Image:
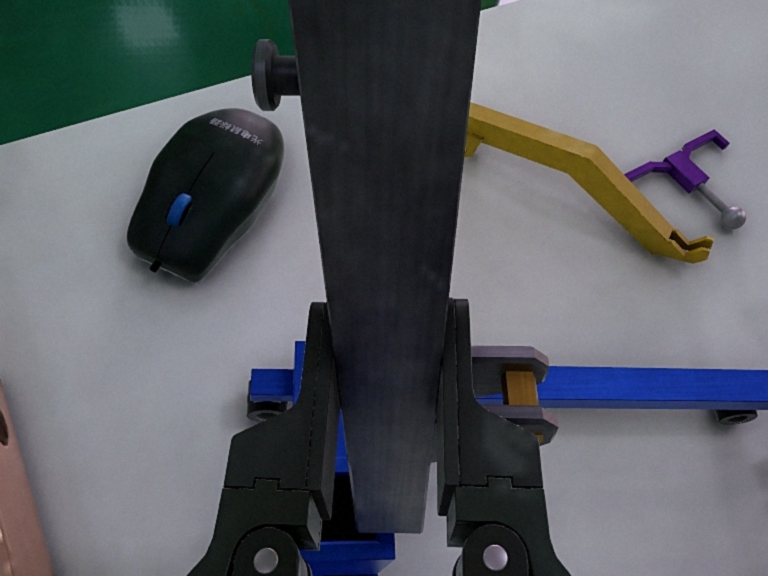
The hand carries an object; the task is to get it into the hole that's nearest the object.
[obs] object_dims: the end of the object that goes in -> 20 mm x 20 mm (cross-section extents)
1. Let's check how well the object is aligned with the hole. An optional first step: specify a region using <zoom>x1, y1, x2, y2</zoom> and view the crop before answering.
<zoom>250, 326, 500, 576</zoom>
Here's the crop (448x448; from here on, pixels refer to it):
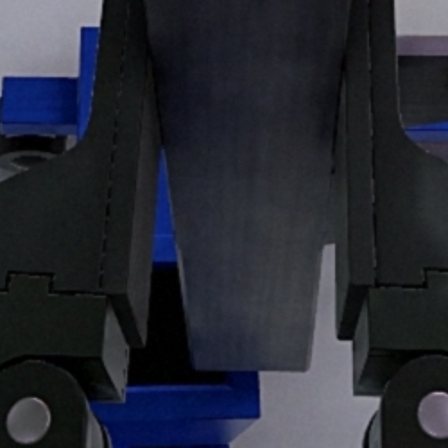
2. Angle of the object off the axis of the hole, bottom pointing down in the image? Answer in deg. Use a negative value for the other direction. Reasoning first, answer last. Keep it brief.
Bottom at (251, 313)
50 mm back along its center line: (250, 183)
If it were straight, that would be at (307, 238)
The difference has a component of 55.1 px up in the image
At about 7.13 px/mm, that's 55.1 / 7.13 = 7.7 mm
Its tail end leans asin(7.7 / 50) = 9° that way, so its bottom points down in the image
=> 9
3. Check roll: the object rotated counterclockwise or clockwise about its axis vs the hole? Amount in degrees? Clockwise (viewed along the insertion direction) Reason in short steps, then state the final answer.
Across its bottom, its midline runs from (193, 312) to (309, 315)
Matched to the hole, that would run from (193, 317) to (309, 310)
So it's rolled about 4° clockwise
=> 4 degrees clockwise
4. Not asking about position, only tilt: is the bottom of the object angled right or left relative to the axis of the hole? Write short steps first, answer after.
Bottom at (251, 313)
50 mm back along its center line: (250, 183)
If it were straight, that would be at (307, 238)
The difference has a component of 54.7 px left
At about 7.13 px/mm, that's 54.7 / 7.13 = 7.7 mm
Its tail end leans asin(7.7 / 50) = 9° that way, so its bottom points right
=> right
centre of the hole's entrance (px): (168, 324)
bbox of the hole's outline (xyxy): [107, 263, 229, 388]
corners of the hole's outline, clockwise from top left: (109, 264), (225, 263), (229, 386), (107, 388)
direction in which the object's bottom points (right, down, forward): [0.01, 0.62, 0.79]
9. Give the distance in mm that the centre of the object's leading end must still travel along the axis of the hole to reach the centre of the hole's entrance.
Hard to tell when looking along the axis: about 7 to 31 mm. A side view would help.
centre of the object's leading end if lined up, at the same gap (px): (173, 312)
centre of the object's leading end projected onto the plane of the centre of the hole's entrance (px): (243, 325)
